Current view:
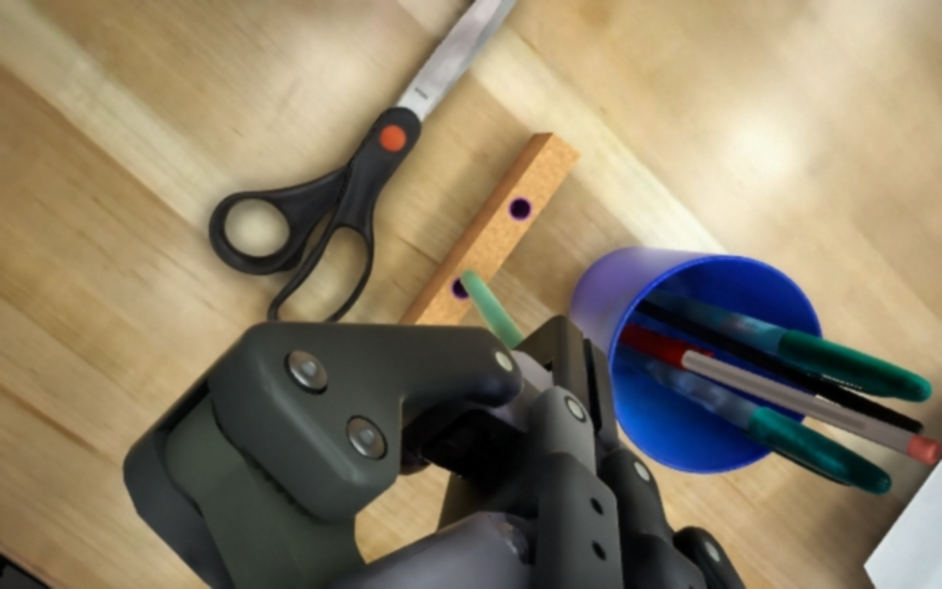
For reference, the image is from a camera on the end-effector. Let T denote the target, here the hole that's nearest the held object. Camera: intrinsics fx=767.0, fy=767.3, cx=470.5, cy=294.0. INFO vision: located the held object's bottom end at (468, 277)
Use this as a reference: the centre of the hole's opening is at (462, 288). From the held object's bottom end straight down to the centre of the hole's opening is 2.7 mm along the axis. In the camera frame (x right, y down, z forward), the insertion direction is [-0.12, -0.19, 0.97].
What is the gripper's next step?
Move the held object 2.1 mm to the left and 4.8 mm toward the bottom of the picture. Then slide it straight in.
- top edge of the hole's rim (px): (462, 278)
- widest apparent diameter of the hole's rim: 20 px
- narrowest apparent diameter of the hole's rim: 19 px
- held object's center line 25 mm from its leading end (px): (476, 289)
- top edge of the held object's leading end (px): (468, 268)
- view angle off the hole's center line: 12.4°
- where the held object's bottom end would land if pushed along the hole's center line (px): (467, 276)
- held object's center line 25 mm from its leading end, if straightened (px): (476, 289)
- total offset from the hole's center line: 5.3 mm
